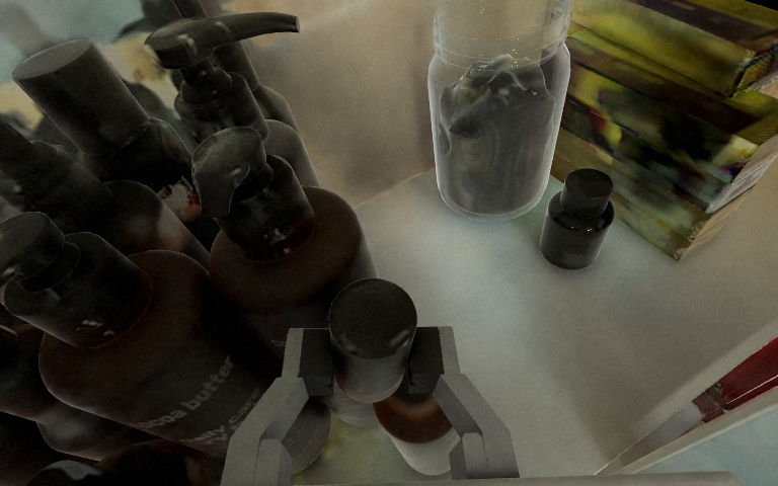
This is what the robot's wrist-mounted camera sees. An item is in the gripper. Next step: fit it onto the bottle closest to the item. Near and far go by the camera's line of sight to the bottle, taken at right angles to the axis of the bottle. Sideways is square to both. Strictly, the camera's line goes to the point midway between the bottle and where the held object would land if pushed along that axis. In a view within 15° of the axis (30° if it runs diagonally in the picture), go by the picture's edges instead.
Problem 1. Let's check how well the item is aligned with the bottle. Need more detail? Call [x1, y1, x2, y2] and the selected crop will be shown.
[270, 226, 530, 486]
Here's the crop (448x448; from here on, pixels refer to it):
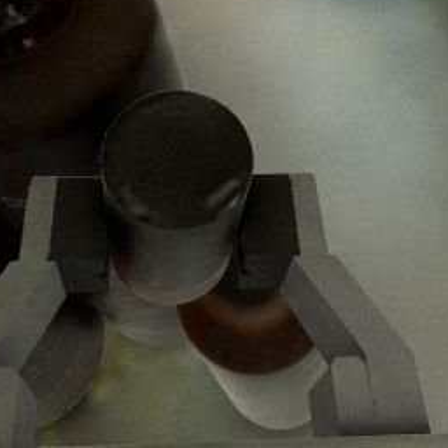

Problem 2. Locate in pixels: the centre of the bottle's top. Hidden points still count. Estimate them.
(249, 278)

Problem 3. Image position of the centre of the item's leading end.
(170, 244)

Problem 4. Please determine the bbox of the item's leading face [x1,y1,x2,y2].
[110, 189, 229, 306]

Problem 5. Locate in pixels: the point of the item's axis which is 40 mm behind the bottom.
(176, 167)

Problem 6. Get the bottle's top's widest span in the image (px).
105 px

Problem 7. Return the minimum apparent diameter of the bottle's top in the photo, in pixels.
101 px

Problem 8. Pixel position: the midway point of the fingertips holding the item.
(173, 181)

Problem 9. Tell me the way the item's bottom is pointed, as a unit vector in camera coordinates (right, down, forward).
[-0.07, 0.60, 0.79]

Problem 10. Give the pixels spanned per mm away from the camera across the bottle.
3.8

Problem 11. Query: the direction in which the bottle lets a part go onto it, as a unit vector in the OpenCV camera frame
[0.17, 0.61, 0.78]

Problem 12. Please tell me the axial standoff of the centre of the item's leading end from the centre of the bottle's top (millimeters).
30.5 mm

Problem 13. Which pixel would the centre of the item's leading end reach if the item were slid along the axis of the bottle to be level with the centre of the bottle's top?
(194, 286)

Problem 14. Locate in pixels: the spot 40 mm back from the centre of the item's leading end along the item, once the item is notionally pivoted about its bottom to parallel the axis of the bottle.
(125, 165)

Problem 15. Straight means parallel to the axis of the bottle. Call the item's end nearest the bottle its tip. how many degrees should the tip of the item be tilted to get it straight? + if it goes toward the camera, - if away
+6°
